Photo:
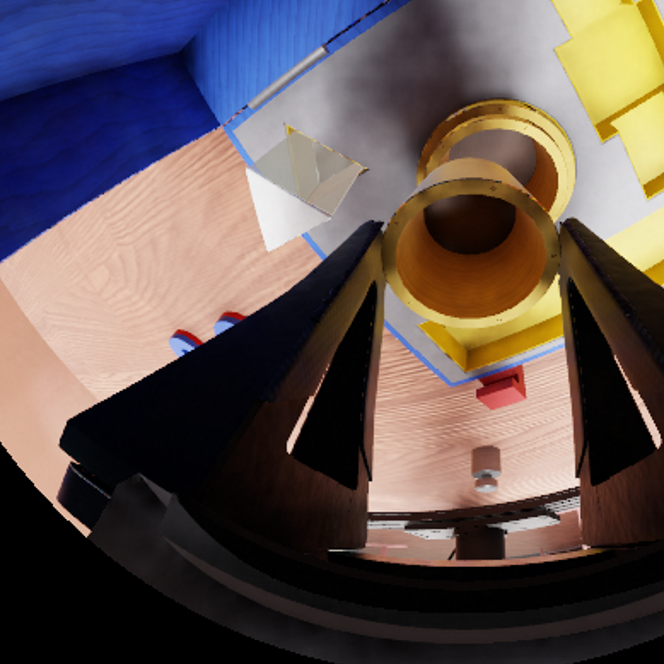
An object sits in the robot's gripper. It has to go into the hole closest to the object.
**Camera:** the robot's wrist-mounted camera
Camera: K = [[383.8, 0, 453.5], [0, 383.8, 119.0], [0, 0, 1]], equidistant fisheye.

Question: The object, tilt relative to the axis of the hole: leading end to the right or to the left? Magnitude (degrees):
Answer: left, 1 degree

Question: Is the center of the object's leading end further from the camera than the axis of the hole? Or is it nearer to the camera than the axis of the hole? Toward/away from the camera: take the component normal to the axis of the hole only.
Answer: nearer

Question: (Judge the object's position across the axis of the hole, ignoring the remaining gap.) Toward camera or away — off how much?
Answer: 1.0 mm toward the camera.

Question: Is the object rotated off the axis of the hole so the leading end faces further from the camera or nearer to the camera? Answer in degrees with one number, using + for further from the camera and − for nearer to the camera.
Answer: 5

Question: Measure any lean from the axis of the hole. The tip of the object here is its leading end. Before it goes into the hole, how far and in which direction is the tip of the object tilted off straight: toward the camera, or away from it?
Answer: 5° away from the camera

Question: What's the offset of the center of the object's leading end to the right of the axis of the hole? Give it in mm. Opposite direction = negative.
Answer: -9.2

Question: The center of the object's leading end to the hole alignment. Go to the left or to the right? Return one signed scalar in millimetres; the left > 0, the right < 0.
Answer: -9.2

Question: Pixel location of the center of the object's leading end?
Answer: (469, 209)

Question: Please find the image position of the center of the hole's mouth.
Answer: (496, 188)

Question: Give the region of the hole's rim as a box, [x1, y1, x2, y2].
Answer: [434, 129, 558, 239]

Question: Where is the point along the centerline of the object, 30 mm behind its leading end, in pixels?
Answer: (471, 262)

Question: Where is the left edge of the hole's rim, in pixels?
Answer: (434, 193)

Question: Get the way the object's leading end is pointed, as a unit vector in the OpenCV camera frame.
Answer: [0.03, -0.20, 0.98]

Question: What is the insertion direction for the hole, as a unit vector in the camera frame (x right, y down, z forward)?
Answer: [0.04, -0.29, 0.96]

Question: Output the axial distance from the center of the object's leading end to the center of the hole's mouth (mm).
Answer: 15.1 mm

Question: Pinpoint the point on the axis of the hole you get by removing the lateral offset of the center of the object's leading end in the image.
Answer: (499, 210)

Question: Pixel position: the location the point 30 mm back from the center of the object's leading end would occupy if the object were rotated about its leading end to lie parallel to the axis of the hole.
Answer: (469, 271)

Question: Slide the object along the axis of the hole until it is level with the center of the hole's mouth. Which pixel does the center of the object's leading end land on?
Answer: (469, 187)
